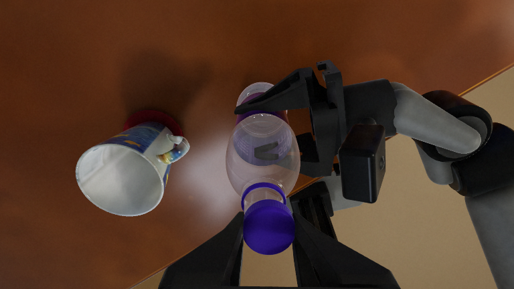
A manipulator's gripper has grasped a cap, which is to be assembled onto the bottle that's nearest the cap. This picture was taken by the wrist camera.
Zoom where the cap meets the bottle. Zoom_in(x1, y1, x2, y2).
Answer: zoom_in(230, 170, 330, 270)
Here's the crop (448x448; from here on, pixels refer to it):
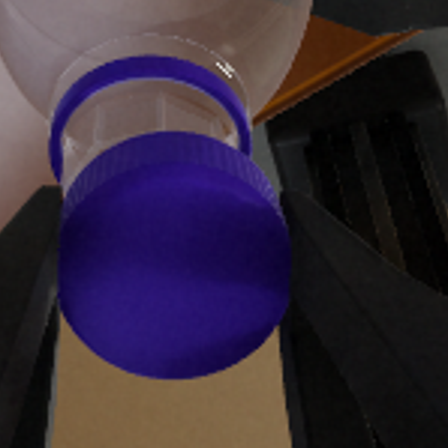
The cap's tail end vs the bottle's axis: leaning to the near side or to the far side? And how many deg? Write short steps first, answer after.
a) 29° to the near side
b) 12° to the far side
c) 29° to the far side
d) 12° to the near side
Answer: Leading end at [170, 232]
10 mm back along its center line: [174, 275]
If it were straight, that would be at [173, 288]
The difference has a component of 12.2 px to the near side
At about 6.04 px/mm, that's 12.2 / 6.04 = 2.0 mm
Its tail end leans asin(2.0 / 10) = 12° that way, so its leading end points to the far side
So: d
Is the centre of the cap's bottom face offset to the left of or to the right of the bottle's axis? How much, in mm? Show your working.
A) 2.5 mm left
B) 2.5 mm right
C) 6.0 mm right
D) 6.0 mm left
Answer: Leading end at [170, 232], bottle at [150, 199]
Gap along the axis ≈ 6.6 mm
Pushed straight on, it lands at [169, 198]
Its miss has a component of 18.6 px right
Scale that way ≈ 7.35 px/mm
Offset = 18.6 / 7.35 = 2.5 mm
So: B
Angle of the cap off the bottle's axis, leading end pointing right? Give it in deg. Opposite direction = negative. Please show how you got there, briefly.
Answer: Leading end at [170, 232]
10 mm back along its center line: [174, 275]
If it were straight, that would be at [173, 288]
The difference has a component of 1.3 px right
At about 8.1 px/mm, that's 1.3 / 8.1 = 0.2 mm
Its tail end leans asin(0.2 / 10) = 1° that way, so its leading end points left
So: -1
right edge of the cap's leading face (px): [283, 228]
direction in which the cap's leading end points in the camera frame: [0.00, -0.25, 0.97]
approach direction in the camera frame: [0.01, -0.44, 0.90]
